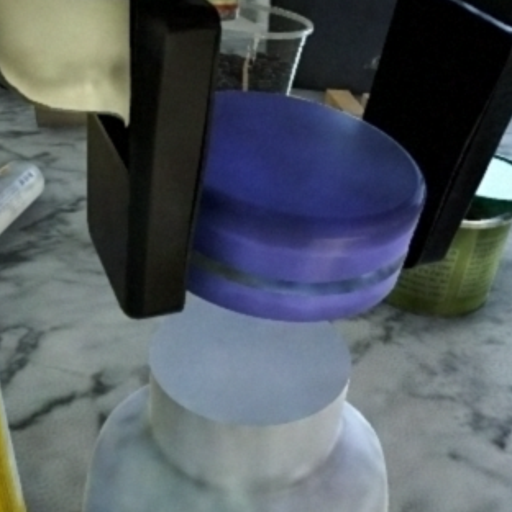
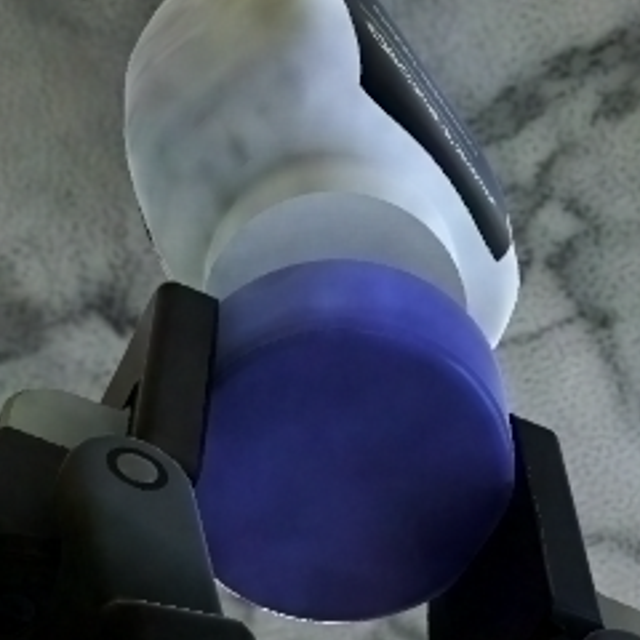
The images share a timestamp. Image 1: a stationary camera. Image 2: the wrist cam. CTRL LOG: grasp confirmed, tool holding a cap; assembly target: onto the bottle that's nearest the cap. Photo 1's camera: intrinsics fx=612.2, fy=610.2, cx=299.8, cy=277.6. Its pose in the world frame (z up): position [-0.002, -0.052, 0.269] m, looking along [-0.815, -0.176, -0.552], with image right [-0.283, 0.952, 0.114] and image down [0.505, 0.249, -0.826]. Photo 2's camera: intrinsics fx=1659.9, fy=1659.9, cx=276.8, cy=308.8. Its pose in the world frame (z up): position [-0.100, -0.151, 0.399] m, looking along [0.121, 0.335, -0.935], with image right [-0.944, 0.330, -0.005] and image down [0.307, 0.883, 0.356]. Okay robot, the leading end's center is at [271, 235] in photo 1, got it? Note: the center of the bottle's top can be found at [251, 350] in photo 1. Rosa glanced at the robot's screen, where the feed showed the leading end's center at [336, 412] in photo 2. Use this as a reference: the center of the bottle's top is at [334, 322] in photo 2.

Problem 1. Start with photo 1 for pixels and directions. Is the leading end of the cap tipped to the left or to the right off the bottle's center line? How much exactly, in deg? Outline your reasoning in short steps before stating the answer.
Leading end at [271, 235]
10 mm back along its center line: [283, 177]
If it were straight, that would be at [277, 174]
The difference has a component of 6.2 px to the right
At about 7.05 px/mm, that's 6.2 / 7.05 = 0.9 mm
Its rear end leans asin(0.9 / 10) = 5° that way, so its leading end points to the left
Answer: left, 5 degrees

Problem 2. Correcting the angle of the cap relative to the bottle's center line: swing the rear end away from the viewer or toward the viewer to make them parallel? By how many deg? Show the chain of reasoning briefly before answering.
Leading end at [271, 235]
10 mm back along its center line: [283, 177]
If it were straight, that would be at [277, 174]
The difference has a component of 1.9 px toward the viewer
At about 2.93 px/mm, that's 1.9 / 2.93 = 0.6 mm
Its rear end leans asin(0.6 / 10) = 3° that way, so its leading end points away from the viewer
Answer: away, 3 degrees

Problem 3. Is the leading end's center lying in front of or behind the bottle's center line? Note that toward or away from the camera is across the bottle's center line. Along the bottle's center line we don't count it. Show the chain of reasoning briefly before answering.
Photo 1: leading end at [271, 235], bottle at [251, 350]
Photo 2: leading end at [336, 412], bottle at [334, 322]
Let g be the gap along the axis, d the offset away from photo 1's camera, and s the offset to the right in photo 1
s ≈ 1.3 mm
In photo 1 it looks 17.5 mm out along the axis: 0.76 g + 0.65 d - 0.01 s = 17.5
In photo 2 it looks -0.5 mm across the axis (right is positive): 0.86 d + 0.51 s = -0.5
Solving: g = 24.2 mm, d = -1.4 mm
Answer: in front
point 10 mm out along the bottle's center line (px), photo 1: [256, 304]
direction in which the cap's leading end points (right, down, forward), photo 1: [-0.20, 0.78, 0.60]
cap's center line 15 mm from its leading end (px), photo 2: [340, 482]
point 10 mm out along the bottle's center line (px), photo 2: [336, 351]
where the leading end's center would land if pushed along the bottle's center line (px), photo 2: [331, 335]
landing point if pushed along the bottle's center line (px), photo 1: [258, 355]
